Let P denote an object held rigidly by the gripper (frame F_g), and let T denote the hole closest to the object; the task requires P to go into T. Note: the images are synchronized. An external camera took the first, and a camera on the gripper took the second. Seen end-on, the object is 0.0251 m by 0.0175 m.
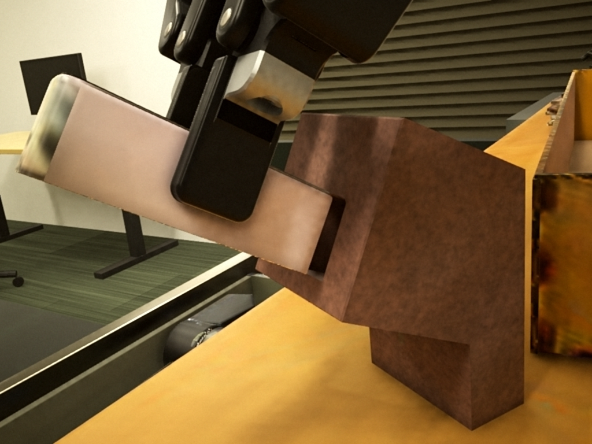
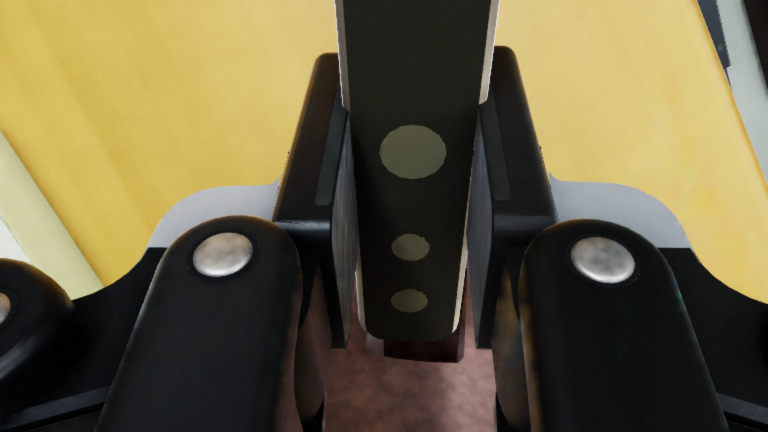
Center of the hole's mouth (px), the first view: [319, 233]
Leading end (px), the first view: [310, 232]
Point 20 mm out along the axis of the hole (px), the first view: [263, 219]
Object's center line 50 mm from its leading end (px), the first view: [158, 171]
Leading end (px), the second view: [409, 290]
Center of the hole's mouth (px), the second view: [419, 307]
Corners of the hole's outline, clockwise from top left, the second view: [382, 260], [467, 267], [463, 365], [362, 354]
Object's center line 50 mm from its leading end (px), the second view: [414, 54]
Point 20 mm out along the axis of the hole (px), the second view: [423, 229]
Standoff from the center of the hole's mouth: 4.4 mm
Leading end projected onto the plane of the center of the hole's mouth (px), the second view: [408, 306]
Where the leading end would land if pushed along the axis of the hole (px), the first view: [322, 235]

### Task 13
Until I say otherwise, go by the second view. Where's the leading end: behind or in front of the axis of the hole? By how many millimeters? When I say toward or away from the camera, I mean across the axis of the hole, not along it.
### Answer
Behind, 0.3 mm

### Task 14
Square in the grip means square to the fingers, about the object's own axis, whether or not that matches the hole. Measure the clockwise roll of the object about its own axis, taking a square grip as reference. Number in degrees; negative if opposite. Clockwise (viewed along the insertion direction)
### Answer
0

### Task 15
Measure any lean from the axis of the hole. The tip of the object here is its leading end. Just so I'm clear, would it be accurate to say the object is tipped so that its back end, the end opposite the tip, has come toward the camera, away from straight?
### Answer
Yes

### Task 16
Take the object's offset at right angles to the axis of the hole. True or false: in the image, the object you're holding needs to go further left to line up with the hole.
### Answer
False

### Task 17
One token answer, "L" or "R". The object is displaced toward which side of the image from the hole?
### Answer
L

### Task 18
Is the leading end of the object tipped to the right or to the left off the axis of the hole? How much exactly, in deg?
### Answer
0 degrees

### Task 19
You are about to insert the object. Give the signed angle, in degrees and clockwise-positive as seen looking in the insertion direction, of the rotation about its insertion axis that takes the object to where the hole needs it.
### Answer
+5°

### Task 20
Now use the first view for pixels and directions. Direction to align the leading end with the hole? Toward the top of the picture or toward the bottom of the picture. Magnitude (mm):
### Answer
Up, 0.3 mm
